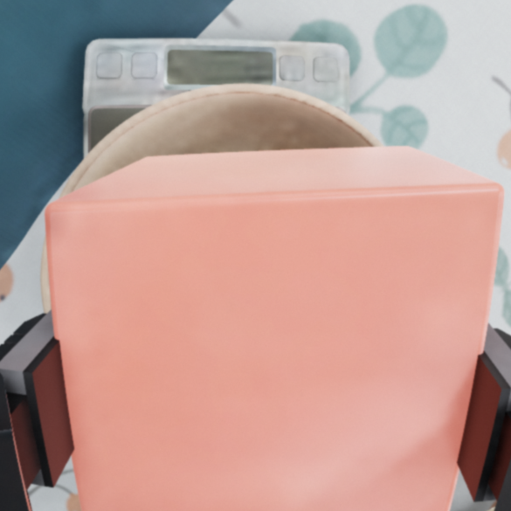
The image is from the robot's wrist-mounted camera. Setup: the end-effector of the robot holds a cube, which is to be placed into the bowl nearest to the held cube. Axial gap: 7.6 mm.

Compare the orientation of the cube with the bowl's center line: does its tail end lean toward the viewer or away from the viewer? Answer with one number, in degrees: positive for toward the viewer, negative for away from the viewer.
4
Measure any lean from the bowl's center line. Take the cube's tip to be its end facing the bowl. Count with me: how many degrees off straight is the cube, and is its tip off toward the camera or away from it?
4 degrees, away from the camera.
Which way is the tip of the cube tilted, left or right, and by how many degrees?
Right, 9 degrees
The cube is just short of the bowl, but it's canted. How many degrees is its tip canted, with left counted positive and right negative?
-9°
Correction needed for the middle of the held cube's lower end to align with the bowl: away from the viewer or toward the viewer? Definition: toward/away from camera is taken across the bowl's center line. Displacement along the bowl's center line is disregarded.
Away
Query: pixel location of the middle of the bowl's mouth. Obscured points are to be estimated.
[240, 292]
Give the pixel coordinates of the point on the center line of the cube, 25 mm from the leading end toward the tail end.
[270, 319]
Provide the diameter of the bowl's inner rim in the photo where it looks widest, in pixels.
376
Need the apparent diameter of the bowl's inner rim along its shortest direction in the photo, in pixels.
354
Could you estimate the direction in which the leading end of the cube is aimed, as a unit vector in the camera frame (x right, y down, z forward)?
[0.00, -0.19, 0.98]
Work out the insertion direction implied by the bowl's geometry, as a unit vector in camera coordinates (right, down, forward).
[-0.17, -0.20, 0.97]
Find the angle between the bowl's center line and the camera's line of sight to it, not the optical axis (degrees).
21
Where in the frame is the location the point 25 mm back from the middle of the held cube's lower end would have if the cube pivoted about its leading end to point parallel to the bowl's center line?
[289, 319]
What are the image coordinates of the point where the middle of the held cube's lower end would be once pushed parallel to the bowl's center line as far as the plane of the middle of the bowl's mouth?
[268, 275]
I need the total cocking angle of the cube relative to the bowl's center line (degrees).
10
